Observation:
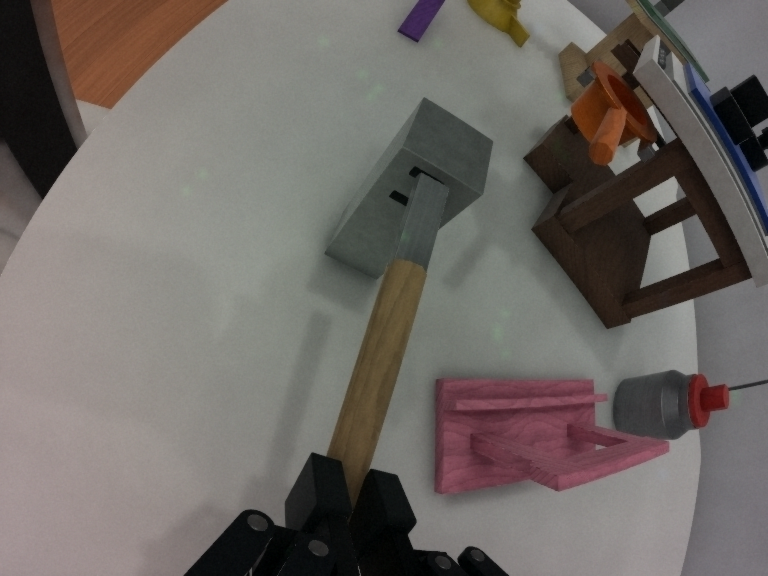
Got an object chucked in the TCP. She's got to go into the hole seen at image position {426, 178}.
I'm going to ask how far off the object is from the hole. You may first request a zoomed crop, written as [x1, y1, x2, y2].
[340, 100, 560, 320]
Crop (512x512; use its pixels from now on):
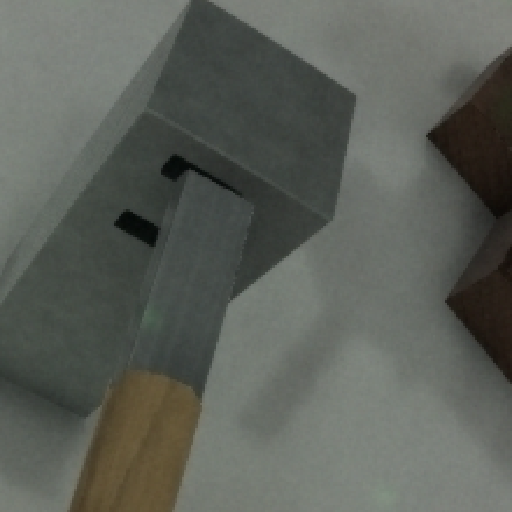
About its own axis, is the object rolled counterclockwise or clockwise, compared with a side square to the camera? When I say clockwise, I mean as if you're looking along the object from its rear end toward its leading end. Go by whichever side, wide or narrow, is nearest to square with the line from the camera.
clockwise
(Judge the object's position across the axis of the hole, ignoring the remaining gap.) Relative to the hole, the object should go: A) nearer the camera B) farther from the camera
B
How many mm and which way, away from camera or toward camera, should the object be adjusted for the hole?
7.0 mm away from the camera.
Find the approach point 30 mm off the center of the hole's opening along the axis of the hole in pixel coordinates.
(140,361)
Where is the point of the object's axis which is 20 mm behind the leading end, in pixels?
(175,328)
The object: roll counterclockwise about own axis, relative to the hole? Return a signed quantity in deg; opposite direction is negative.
-3
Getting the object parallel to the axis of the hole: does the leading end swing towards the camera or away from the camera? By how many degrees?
8° away
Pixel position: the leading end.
(215,190)
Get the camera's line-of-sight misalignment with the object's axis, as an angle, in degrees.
56
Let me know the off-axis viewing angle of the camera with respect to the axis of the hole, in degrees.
47
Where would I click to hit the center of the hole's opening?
(201,183)
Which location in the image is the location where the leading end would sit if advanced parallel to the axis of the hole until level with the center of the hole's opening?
(227,154)
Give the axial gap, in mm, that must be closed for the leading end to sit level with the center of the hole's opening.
6.9 mm
